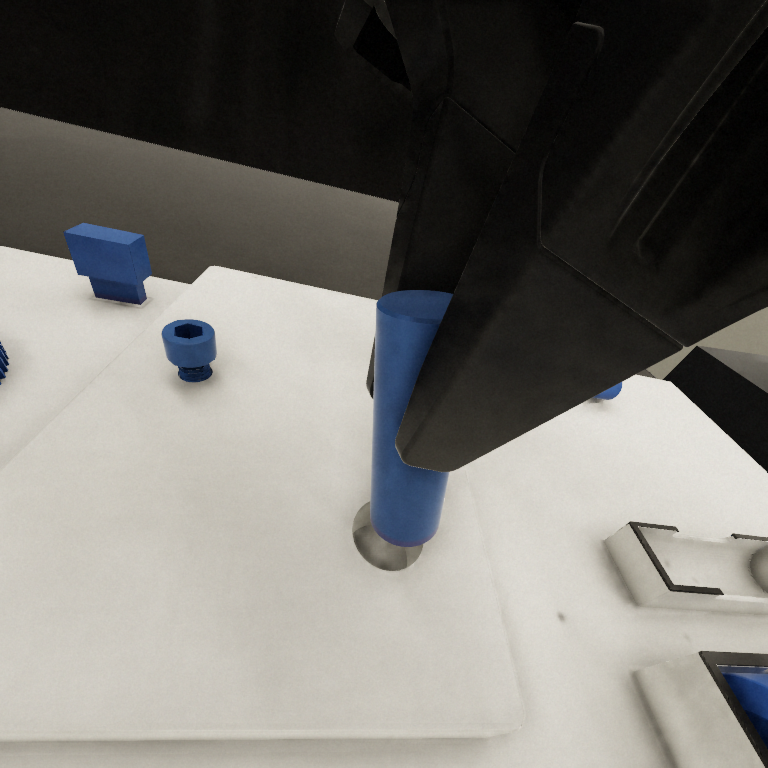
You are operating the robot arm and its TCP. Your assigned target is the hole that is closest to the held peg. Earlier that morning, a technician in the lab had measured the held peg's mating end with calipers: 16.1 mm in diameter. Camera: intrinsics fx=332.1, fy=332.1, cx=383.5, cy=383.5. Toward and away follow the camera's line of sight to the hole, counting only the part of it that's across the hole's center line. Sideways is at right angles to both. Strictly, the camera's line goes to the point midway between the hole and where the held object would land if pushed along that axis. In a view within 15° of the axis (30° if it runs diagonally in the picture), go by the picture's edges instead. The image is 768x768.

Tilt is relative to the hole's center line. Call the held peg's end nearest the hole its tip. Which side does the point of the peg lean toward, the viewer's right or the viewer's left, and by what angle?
The viewer's right, 14°
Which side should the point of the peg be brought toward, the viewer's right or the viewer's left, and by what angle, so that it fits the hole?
The viewer's left, 14°
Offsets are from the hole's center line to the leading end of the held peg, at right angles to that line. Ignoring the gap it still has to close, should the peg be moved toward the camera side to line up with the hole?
Yes
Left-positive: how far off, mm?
-1.6 mm
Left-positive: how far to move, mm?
1.6 mm
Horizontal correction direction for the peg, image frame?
left
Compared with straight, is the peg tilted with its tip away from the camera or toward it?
It's tilted with its tip toward the camera.
